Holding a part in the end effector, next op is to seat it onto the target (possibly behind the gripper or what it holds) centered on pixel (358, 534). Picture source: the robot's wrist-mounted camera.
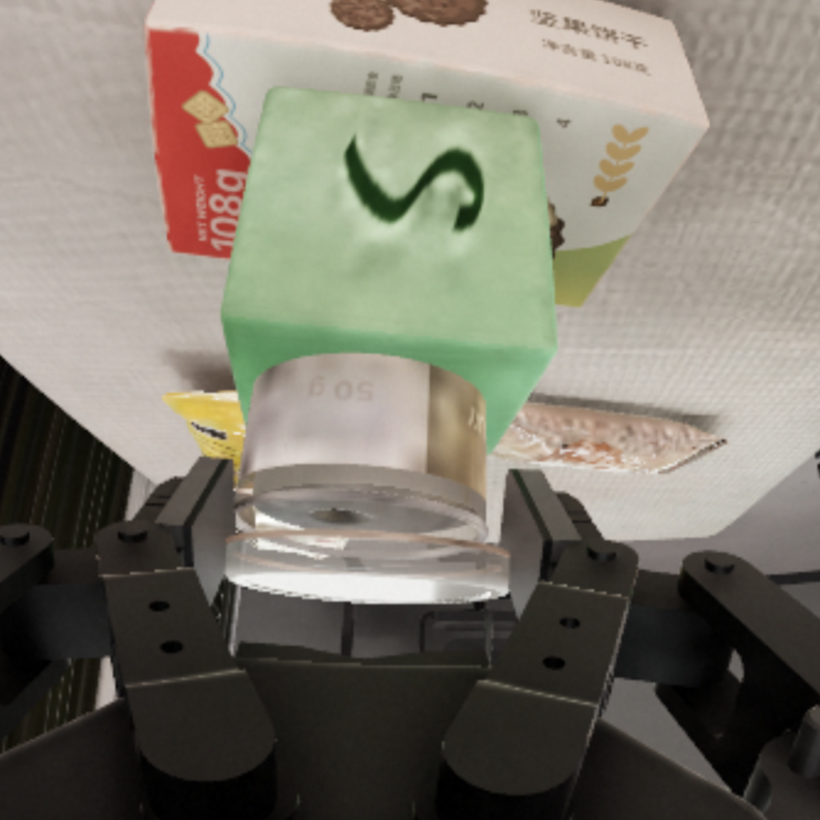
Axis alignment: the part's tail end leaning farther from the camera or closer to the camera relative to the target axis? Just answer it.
Farther
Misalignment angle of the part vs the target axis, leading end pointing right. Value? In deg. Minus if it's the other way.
-0.7
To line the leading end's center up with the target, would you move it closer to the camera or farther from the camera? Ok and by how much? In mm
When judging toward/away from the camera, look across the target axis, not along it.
Can't tell exactly from this view: probably between 1 mm closer and 10 mm farther. I'd look again from closer, or from another side.
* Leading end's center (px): x=369, y=555
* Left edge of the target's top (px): x=228, y=523
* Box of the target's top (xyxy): [228, 498, 489, 560]
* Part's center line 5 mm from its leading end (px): x=367, y=578
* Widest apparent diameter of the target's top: 262 px
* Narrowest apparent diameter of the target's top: 59 px
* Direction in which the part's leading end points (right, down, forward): [0.06, -0.89, 0.45]
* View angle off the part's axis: 81.6°
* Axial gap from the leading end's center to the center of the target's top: 6 mm
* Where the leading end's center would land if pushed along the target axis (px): x=370, y=529
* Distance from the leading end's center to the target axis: 6 mm
